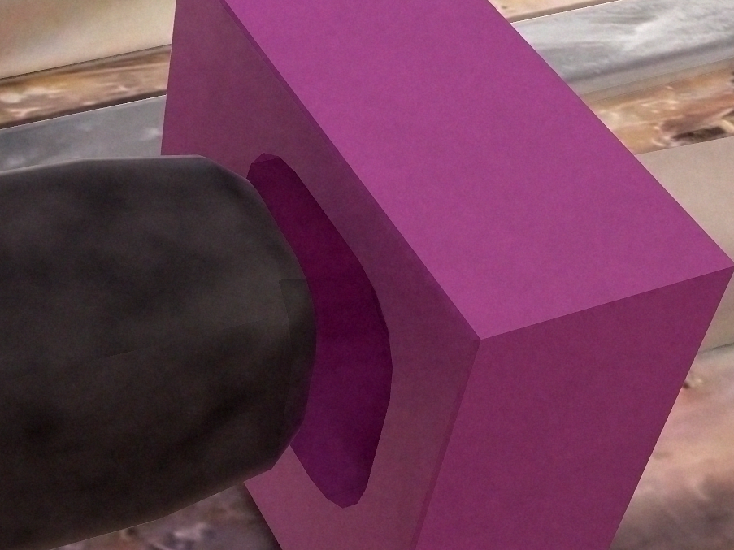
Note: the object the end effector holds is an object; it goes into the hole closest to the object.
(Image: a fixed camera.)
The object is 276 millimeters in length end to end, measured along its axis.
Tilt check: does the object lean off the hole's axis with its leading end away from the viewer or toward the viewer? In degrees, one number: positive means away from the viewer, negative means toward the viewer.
-3

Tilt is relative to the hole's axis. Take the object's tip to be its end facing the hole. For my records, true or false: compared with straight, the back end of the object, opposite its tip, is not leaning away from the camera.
False

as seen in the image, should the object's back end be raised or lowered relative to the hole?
it should be lowered.

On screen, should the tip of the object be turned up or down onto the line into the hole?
up

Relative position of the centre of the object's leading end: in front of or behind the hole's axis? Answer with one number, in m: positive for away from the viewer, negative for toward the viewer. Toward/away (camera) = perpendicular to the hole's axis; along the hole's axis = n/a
-0.0149
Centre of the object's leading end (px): (264, 306)
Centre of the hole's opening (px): (303, 331)
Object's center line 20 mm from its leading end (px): (162, 329)
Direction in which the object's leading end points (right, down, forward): [0.89, -0.19, 0.41]
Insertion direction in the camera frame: [0.86, -0.21, 0.46]
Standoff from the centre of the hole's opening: 0.0128 m
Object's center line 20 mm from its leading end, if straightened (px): (165, 332)
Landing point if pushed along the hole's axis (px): (325, 290)
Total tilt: 4°
